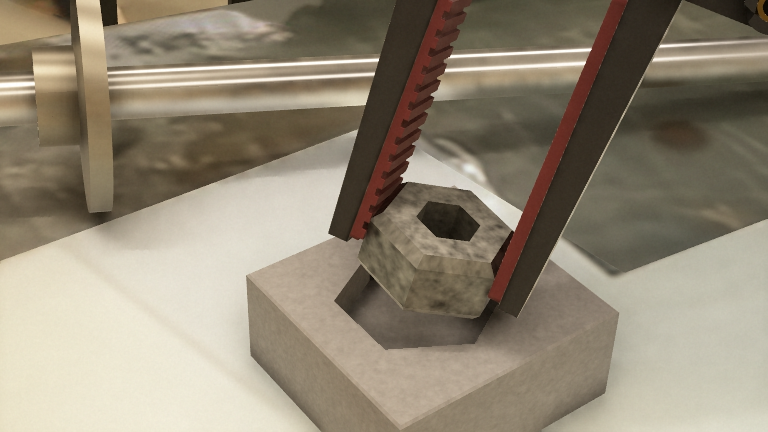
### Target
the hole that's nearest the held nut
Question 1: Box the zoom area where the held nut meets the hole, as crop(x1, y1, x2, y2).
crop(280, 102, 610, 432)
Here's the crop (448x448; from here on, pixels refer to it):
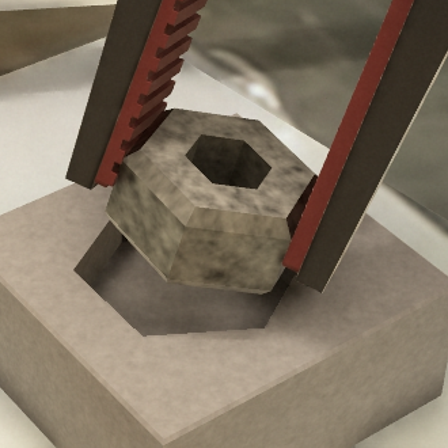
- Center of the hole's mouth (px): (190, 262)
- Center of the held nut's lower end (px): (202, 233)
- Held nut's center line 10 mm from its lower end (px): (219, 187)
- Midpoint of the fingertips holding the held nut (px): (214, 201)
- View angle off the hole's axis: 49.0 degrees
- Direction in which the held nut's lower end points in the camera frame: [-0.25, 0.78, 0.57]
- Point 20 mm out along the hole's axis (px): (195, 170)
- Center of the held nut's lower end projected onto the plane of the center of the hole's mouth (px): (200, 268)
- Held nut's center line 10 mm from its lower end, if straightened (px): (205, 186)
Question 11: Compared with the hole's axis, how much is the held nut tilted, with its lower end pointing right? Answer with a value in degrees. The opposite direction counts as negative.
-13.2
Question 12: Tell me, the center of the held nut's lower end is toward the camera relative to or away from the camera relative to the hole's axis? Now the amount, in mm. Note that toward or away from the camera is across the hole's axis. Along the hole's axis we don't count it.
1 mm toward
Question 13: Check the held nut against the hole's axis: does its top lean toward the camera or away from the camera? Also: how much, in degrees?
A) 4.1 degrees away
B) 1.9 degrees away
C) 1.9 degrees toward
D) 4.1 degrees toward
B
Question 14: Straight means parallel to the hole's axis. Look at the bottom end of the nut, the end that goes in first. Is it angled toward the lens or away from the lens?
toward
